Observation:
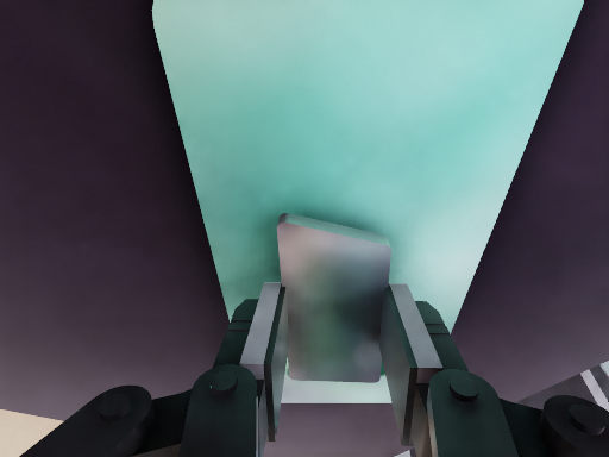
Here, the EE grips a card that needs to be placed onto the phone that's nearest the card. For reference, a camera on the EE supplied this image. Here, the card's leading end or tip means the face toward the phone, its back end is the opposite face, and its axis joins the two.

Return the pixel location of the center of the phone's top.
[345, 285]

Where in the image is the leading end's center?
[333, 300]

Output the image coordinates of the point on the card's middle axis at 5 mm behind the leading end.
[334, 311]

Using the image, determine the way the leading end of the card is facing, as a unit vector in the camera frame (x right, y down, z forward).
[0.03, -0.47, 0.88]

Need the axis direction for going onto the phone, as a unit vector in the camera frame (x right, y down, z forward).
[-0.01, -0.67, 0.74]

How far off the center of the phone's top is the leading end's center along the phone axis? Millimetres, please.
8 mm

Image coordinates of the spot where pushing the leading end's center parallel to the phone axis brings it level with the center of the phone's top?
[332, 280]

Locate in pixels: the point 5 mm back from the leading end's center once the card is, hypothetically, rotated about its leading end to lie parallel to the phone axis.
[334, 313]

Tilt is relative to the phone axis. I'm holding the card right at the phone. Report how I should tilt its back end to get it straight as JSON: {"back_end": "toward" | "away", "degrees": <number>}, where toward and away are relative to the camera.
{"back_end": "away", "degrees": 14}

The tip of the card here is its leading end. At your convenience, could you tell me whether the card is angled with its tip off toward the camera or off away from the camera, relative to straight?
Away

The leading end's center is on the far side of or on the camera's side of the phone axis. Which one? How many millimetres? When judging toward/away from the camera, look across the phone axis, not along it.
camera's side, 3 mm

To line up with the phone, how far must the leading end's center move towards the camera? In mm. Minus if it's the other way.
-3

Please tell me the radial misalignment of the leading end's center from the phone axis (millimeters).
5 mm
